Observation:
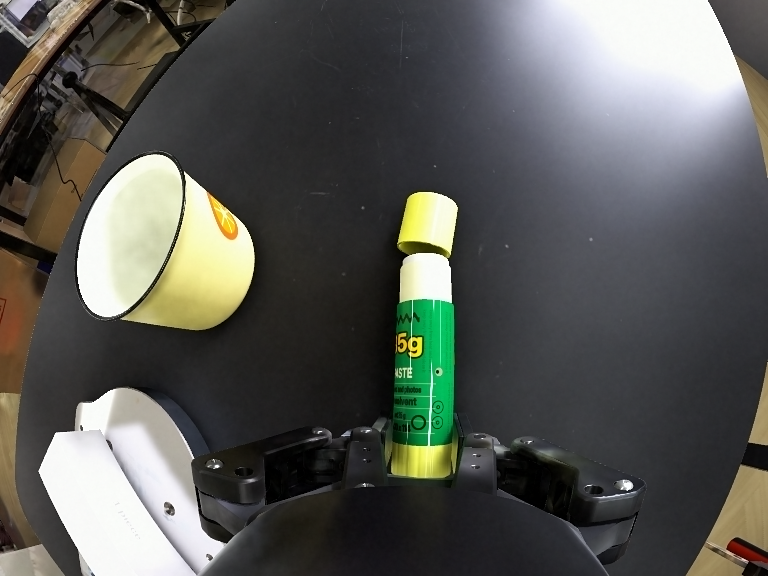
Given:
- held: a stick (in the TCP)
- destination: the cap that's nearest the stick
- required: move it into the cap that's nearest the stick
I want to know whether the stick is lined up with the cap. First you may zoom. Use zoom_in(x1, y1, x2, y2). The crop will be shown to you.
zoom_in(320, 210, 580, 470)
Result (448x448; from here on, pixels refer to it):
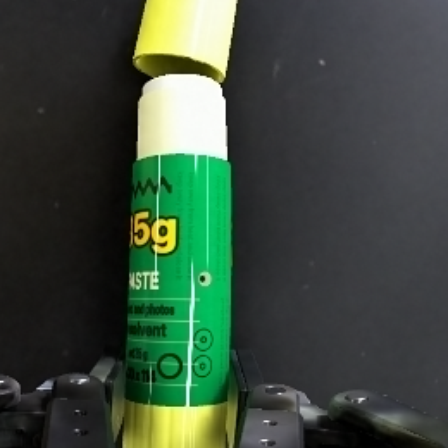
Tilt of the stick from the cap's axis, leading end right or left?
Left
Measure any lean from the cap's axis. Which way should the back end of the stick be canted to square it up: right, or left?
It should be canted left.
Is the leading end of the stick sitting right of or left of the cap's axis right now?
Right
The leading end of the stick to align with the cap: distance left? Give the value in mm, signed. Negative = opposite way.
2.2
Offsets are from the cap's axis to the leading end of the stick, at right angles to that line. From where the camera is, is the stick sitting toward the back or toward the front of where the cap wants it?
front
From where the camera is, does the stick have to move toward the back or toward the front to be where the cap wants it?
back
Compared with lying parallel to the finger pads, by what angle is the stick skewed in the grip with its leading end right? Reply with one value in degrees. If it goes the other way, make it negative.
-1.8
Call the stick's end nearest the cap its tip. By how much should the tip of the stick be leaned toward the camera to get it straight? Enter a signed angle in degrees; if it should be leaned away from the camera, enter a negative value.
5.8°
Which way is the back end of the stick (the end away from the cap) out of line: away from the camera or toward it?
Toward it
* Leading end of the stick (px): (181, 88)
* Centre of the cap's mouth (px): (178, 70)
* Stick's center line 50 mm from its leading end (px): (180, 248)
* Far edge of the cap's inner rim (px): (176, 83)
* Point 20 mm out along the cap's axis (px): (166, 130)
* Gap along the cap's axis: 6.7 mm
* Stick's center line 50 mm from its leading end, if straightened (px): (149, 246)
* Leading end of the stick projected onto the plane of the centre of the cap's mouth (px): (185, 68)
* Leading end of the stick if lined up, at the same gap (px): (174, 90)
